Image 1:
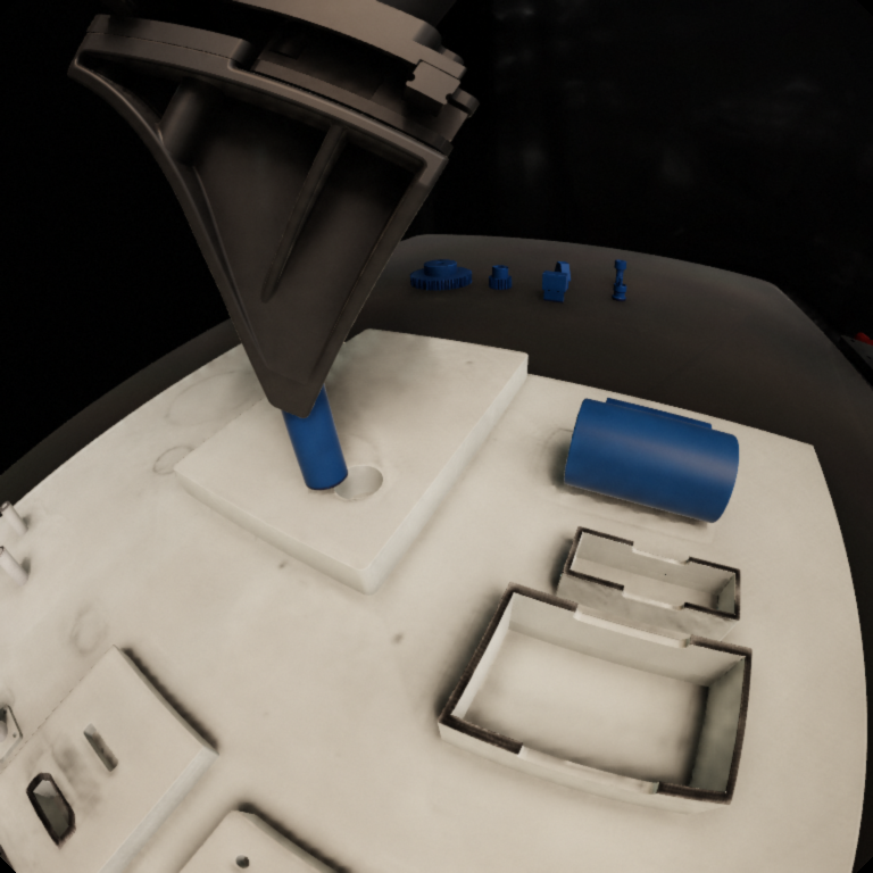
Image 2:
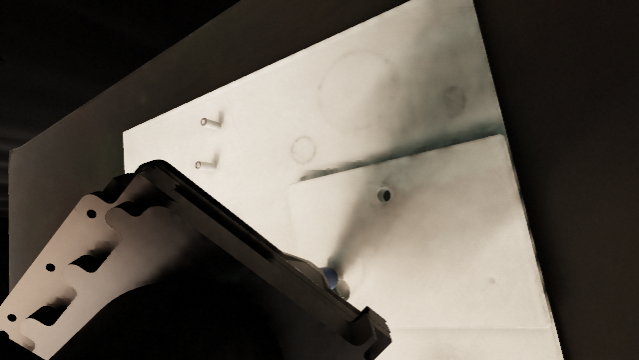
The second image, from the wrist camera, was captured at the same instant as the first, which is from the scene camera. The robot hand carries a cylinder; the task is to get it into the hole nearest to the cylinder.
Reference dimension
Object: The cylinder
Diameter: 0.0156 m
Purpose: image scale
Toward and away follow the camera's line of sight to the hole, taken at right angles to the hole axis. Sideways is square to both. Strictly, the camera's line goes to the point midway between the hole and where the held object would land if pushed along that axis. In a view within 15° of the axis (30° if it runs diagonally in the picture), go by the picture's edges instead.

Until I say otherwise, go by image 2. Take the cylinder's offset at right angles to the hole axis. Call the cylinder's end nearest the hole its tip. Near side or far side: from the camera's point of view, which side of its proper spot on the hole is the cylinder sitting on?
Far side
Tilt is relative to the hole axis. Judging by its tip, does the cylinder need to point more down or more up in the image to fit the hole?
up
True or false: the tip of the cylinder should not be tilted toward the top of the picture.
False
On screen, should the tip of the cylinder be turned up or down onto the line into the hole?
up
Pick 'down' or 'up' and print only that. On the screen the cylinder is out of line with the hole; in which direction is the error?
up
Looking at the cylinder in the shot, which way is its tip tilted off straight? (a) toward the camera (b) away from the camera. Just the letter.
b
